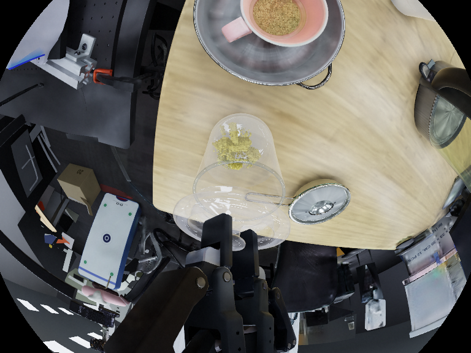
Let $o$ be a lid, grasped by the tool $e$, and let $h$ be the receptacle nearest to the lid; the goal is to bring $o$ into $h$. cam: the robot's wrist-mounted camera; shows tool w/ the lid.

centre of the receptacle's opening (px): (238, 197)
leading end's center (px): (233, 212)
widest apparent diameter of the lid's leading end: 89 px
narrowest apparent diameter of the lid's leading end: 43 px
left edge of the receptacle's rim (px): (195, 194)
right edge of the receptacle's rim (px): (281, 199)
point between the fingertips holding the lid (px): (230, 227)
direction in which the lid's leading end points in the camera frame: [0.14, -0.76, 0.64]
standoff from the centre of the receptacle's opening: 23.4 mm
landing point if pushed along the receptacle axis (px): (234, 190)
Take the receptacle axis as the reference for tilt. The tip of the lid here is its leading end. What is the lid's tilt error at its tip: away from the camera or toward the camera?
The tip is off by 6° toward the camera.
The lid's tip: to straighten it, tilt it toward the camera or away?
Away, by 6°.
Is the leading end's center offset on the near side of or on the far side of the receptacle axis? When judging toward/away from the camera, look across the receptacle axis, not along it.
near side
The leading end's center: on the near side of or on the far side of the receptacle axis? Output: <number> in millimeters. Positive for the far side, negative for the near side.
-9.7
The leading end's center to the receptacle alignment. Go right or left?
right
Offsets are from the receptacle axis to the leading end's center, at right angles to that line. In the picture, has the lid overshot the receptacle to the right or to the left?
It has overshot to the left.
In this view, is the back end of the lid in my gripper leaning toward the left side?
Yes
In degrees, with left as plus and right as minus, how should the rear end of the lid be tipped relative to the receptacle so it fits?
-5°
